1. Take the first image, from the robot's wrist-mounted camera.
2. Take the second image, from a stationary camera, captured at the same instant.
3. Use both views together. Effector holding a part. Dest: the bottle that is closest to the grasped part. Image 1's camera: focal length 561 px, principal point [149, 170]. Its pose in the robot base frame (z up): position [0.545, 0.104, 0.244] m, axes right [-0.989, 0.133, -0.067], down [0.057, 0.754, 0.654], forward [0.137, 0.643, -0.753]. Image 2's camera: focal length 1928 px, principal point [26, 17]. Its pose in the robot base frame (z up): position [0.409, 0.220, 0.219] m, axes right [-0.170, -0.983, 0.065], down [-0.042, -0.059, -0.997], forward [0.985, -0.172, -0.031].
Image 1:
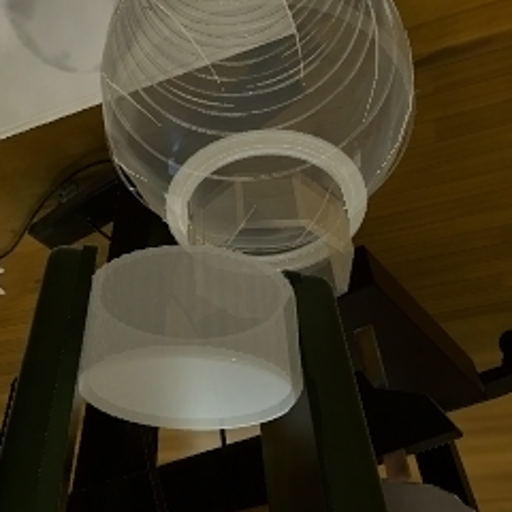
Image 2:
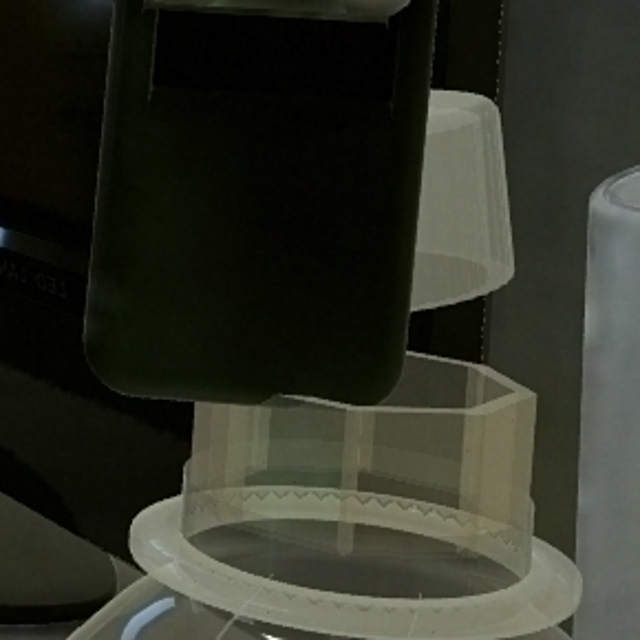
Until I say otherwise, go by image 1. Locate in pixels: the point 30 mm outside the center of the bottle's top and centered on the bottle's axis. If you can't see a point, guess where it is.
[299, 500]
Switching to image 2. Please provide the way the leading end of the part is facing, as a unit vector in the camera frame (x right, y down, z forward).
[0.08, 1.00, 0.05]
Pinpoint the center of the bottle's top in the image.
[364, 374]
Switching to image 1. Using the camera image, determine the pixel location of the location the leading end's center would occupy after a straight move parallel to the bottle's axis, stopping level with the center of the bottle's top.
[189, 274]
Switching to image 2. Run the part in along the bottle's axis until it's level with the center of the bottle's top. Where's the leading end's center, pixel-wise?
[317, 340]
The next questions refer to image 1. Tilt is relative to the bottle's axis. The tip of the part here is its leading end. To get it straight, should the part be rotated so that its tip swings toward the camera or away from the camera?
Away from the camera
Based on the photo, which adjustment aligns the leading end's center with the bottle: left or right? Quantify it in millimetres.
right, 11.9 mm
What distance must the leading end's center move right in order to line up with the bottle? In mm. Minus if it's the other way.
11.9
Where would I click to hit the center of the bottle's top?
[271, 273]
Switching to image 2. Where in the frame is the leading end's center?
[322, 281]
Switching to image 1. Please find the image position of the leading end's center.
[188, 300]
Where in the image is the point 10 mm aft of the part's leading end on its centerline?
[188, 370]
